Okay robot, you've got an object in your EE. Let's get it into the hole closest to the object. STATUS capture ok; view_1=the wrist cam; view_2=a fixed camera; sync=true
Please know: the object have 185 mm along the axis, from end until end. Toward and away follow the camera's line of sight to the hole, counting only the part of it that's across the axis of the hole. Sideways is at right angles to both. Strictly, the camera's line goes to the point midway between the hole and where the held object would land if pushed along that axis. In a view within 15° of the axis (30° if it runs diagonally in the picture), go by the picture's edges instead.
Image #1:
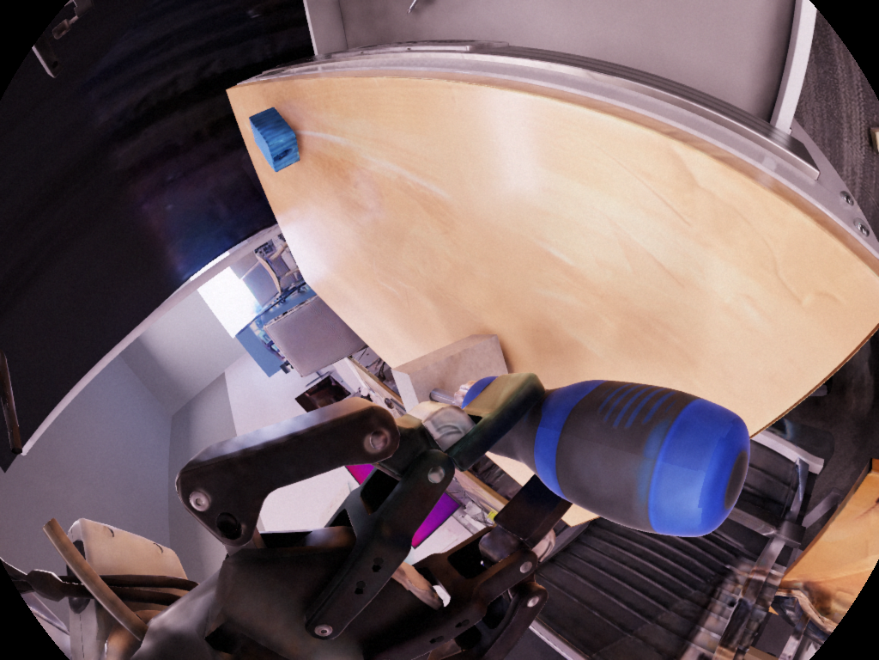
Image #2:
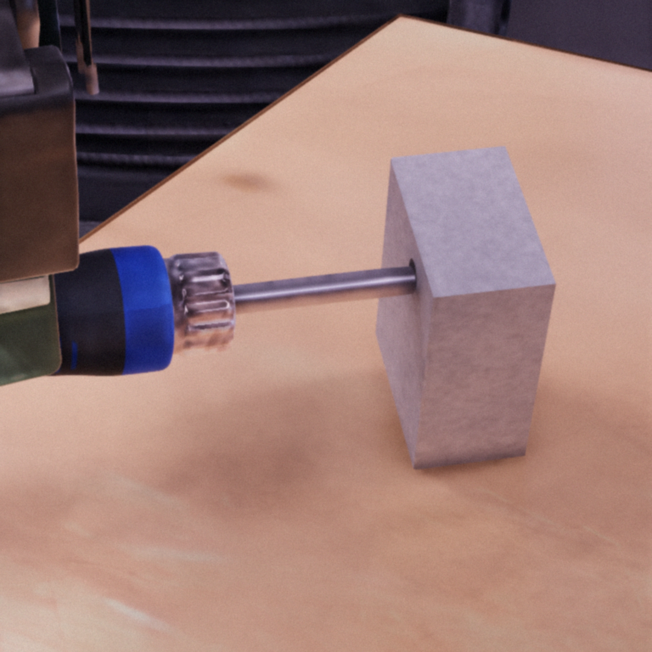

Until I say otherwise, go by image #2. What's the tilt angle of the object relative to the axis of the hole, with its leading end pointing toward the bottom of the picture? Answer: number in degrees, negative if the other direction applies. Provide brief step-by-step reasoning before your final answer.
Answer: Leading end at (411, 280)
50 mm back along its center line: (235, 297)
If it were straight, that would be at (232, 300)
The difference has a component of 2.0 px toward the top of the picture
At about 3.69 px/mm, that's 2.0 / 3.69 = 0.5 mm
Its rear end leans asin(0.5 / 50) = 1° that way, so its leading end points toward the bottom of the picture
Answer: 1
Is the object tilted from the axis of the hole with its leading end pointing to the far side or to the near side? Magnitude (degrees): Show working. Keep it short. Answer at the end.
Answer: If it were straight, the object would be seen about 78° from end-on
It's seen about 73° from end-on
Its rear end leans 78 - 73 = 5° to the near side, so its leading end points to the far side
Answer: far side, 5°
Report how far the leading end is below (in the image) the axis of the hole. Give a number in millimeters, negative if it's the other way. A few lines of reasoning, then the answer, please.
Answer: Leading end at (411, 280), hole at (412, 274)
Gap along the axis ≈ 0.7 mm
Pushed straight in, it lands at (413, 279)
Its miss has a component of 5.7 px toward the bottom of the picture
Scale that way ≈ 3.62 px/mm
Offset = 5.7 / 3.62 = 1.6 mm
Answer: 1.6
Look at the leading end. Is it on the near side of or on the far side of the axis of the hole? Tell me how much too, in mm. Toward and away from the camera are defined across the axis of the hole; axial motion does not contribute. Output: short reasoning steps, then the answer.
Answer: Image #2: leading end at (411, 280), hole at (412, 274)
Image #1: leading end at (436, 393), hole at (435, 396)
Let g be the gap along the axis, d the offset away from image #2's camera, and s the offset downward in image #2
s ≈ 1.6 mm
In image #2 it looks 0.6 mm out along the axis: 0.98 g + 0.2 d = 0.6
In image #1 it looks -0.1 mm out along the axis: 0.47 g + 0.88 d + 0.01 s = -0.1
Solving: g = 0.7 mm, d = -0.5 mm
Answer: near side, 0.5 mm
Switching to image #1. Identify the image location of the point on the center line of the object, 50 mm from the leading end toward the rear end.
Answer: (470, 406)
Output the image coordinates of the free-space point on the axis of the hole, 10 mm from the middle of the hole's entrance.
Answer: (442, 398)
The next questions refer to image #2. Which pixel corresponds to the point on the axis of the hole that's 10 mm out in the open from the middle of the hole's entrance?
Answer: (377, 278)
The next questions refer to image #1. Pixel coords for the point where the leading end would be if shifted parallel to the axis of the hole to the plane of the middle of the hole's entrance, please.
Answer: (435, 393)
